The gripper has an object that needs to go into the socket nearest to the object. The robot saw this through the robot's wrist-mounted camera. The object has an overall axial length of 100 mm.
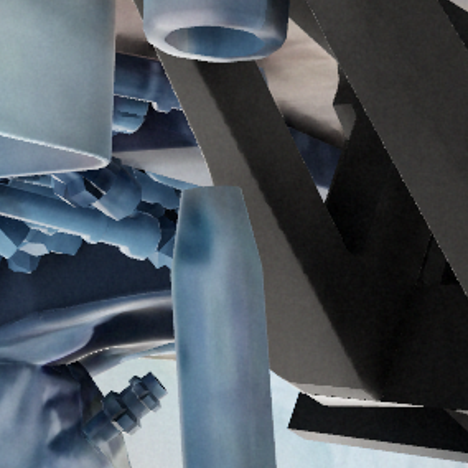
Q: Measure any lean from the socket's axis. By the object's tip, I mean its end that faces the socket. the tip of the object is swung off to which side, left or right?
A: left

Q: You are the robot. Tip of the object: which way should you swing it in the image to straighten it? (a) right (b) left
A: a

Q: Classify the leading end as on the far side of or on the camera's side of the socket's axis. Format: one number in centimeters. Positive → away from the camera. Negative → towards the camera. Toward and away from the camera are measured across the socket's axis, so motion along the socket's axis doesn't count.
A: +0.78

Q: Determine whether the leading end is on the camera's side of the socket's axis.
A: No
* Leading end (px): x=210, y=190
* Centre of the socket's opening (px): x=214, y=41
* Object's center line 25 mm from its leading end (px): x=225, y=411
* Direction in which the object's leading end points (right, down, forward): [-0.07, -1.00, 0.02]
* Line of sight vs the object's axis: 81.7 deg
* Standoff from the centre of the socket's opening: 1.45 cm
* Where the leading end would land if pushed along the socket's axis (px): x=216, y=63
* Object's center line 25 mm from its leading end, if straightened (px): x=200, y=412
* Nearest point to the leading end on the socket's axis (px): x=208, y=178
